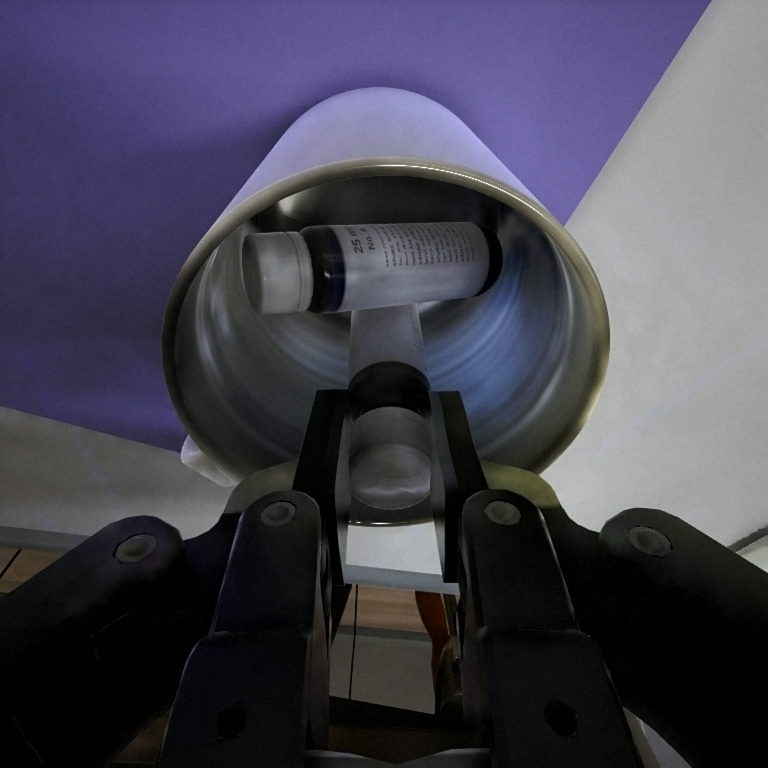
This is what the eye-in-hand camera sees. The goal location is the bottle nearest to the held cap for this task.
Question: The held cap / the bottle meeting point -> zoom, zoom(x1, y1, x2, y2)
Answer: zoom(330, 360, 460, 490)
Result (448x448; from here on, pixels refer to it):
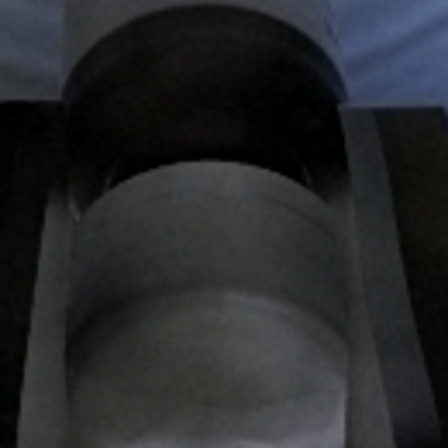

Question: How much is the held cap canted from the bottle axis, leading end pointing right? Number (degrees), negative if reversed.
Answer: 1

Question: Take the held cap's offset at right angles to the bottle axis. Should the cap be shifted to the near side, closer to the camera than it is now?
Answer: No

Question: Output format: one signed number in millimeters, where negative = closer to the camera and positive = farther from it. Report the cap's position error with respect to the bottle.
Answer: -1.5

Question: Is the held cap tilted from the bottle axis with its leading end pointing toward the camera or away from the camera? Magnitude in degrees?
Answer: away, 3°

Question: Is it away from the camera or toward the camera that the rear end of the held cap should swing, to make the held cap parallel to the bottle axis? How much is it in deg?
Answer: away, 3°
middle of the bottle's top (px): x=209, y=240
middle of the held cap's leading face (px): x=208, y=276
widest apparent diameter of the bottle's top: 212 px
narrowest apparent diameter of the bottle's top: 157 px
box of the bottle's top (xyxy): [104, 158, 314, 316]
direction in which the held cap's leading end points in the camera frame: [0.00, -0.56, 0.83]
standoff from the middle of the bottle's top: 5.5 mm
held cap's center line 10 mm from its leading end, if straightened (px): x=213, y=379
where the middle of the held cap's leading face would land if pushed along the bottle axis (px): x=205, y=225
